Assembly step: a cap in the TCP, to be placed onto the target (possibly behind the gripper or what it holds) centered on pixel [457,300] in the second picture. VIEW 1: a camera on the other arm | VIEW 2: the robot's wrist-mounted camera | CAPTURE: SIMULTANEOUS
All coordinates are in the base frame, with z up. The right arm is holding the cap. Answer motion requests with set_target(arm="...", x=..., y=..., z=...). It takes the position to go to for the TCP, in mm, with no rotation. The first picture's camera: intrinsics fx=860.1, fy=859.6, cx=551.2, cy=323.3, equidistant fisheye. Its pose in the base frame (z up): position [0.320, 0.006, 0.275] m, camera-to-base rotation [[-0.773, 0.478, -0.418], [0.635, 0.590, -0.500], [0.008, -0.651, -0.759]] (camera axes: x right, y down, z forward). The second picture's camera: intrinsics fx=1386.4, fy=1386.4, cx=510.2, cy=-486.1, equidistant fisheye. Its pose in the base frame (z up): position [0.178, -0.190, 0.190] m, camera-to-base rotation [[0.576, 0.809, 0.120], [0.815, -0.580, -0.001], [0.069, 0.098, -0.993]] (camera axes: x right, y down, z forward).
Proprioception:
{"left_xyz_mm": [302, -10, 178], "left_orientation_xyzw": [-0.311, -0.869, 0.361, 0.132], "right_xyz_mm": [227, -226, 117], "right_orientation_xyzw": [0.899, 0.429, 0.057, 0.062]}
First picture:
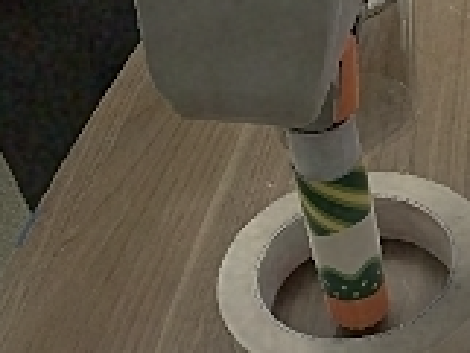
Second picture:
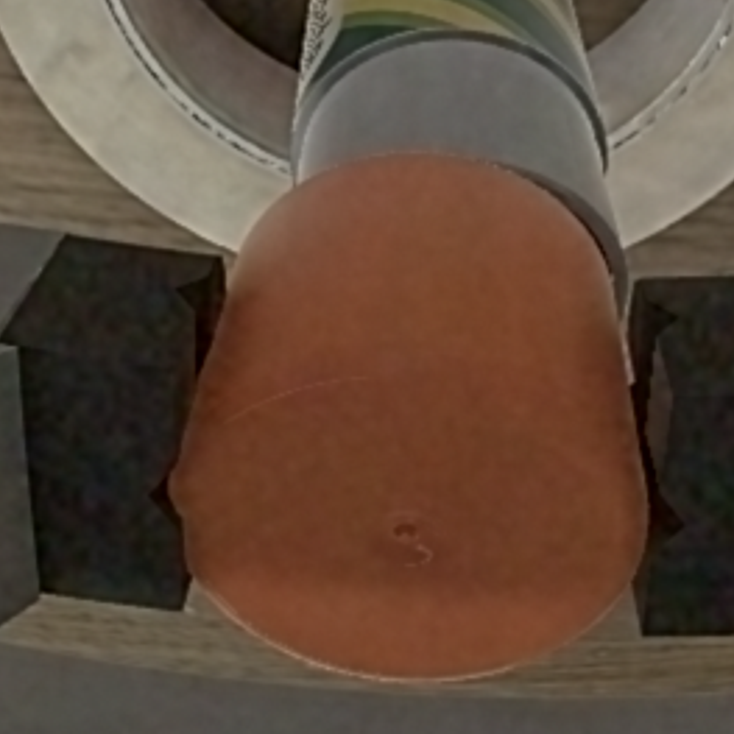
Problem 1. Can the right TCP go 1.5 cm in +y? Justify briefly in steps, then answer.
Now at [227, -226, 117]
Move by [0, 15, 0]
x: 227 + 0 = 227
y: -226 + 15 = -211
z: 117 + 0 = 117
So: set_target(arm="right", x=227, y=-211, z=117)

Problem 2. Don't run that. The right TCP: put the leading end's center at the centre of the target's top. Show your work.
Now at [227, -226, 117]
Move by [2, 2, -3]
x: 227 + 2 = 229
y: -226 + 2 = -224
z: 117 - 3 = 114
So: set_target(arm="right", x=229, y=-224, z=114)
